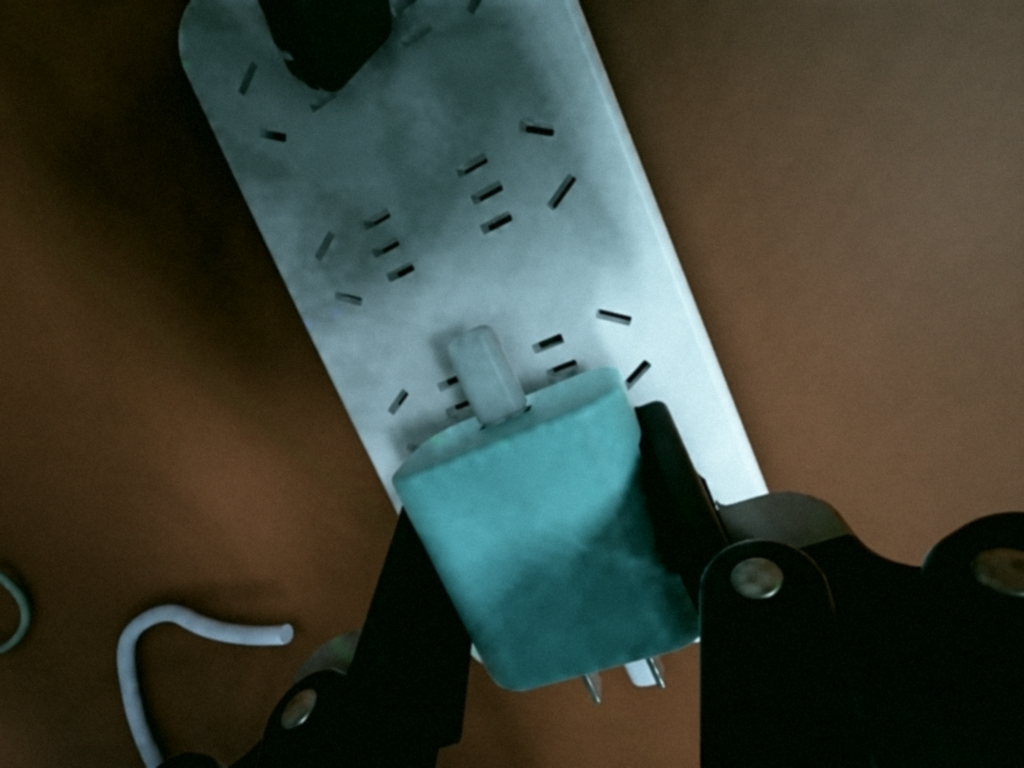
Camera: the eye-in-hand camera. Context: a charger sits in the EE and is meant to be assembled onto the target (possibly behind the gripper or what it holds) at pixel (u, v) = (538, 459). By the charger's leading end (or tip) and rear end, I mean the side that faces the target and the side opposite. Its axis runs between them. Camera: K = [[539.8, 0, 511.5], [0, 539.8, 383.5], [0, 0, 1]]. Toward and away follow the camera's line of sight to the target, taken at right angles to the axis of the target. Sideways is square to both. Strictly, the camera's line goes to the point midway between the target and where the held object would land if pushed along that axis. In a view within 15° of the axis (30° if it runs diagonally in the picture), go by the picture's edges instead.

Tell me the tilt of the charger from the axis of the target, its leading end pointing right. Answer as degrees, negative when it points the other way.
-5
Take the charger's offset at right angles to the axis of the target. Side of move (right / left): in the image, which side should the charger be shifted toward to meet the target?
Left
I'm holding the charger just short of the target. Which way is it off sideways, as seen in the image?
Right.
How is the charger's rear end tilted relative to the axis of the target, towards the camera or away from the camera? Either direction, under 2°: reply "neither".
Towards
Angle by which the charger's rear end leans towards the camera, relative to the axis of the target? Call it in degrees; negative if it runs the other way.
5
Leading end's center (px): (559, 489)
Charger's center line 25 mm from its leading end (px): (548, 551)
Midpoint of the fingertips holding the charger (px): (546, 480)
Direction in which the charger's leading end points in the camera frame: [0.16, -0.22, 0.96]
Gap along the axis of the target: 0.0119 m
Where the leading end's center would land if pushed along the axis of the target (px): (569, 465)
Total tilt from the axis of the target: 7°
